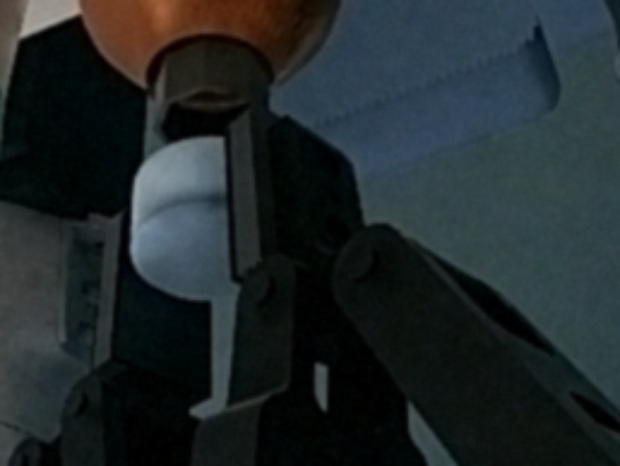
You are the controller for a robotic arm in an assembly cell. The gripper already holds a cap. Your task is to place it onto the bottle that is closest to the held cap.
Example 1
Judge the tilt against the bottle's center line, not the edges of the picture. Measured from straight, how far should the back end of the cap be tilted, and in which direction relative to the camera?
4°, away from the camera
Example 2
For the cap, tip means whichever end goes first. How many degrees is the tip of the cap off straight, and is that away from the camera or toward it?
4°, away from the camera
